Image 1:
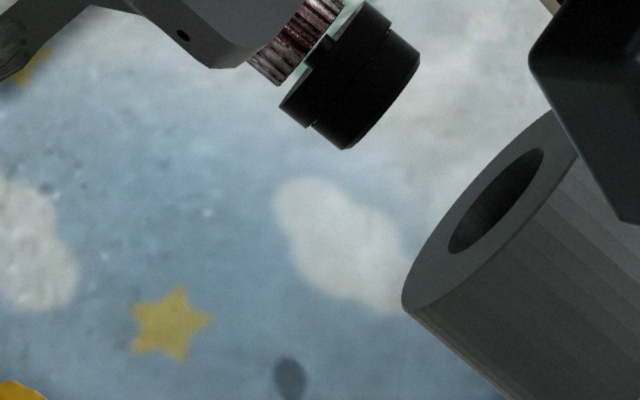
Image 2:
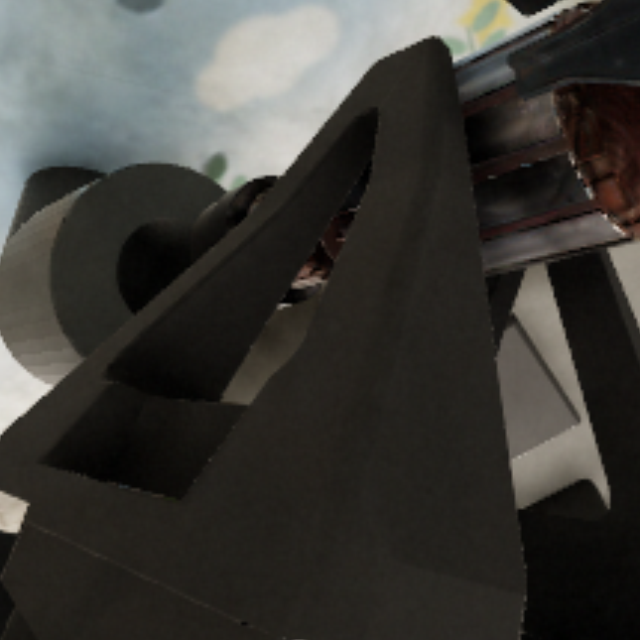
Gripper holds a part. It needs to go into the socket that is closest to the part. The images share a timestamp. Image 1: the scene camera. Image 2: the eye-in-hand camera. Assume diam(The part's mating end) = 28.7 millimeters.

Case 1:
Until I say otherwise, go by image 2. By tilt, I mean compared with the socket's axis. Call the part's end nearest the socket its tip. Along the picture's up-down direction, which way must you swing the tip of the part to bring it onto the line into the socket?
Upward
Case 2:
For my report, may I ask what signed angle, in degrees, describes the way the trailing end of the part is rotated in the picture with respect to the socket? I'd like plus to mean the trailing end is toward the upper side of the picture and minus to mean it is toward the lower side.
+3°
